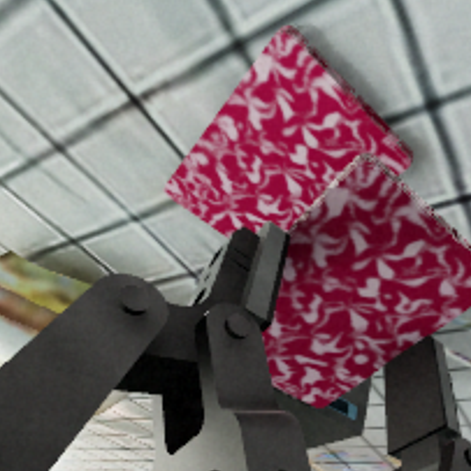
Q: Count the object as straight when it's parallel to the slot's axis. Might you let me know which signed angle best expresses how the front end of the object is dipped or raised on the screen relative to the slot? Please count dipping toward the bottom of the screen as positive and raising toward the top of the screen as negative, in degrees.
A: +9°
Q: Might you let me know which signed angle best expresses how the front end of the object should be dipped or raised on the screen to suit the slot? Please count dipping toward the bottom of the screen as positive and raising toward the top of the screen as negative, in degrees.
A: -9°
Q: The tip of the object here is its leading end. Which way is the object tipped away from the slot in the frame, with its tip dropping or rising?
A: dropping
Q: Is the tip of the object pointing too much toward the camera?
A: Yes
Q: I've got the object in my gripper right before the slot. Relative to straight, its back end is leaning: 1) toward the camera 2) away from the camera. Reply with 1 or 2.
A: 2
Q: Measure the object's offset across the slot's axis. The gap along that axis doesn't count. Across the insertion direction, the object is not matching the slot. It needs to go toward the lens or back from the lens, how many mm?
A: Back from the lens, 33.0 mm.
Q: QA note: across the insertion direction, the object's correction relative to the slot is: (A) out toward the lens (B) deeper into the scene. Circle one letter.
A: B
